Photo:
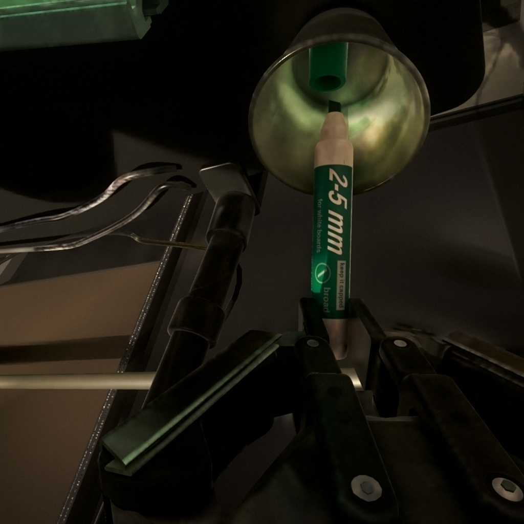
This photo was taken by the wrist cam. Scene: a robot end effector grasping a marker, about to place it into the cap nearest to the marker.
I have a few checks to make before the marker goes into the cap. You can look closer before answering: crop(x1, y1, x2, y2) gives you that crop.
crop(280, 60, 400, 180)
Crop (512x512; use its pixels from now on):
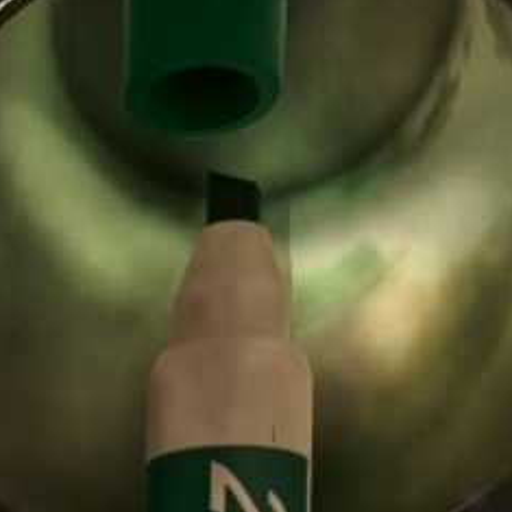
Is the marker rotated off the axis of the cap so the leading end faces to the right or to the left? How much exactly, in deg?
Right, 1 degree
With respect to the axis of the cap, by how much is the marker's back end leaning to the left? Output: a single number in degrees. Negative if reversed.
+1
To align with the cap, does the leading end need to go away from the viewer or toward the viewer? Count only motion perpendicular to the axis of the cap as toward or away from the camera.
Away
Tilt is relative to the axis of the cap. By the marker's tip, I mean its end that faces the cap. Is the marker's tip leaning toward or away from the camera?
It's leaning toward the camera.
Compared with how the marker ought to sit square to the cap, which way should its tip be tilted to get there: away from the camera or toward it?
Away from the camera
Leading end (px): (228, 172)
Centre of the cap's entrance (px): (201, 99)
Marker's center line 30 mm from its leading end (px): (221, 459)
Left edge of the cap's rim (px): (141, 103)
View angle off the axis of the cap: 61 degrees
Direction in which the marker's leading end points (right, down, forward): [0.03, -1.00, 0.01]
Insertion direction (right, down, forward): [0.02, -1.00, 0.08]
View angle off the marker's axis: 66 degrees
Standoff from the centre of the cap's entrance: 0.0087 m
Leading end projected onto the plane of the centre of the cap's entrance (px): (229, 91)
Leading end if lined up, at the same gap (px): (200, 178)
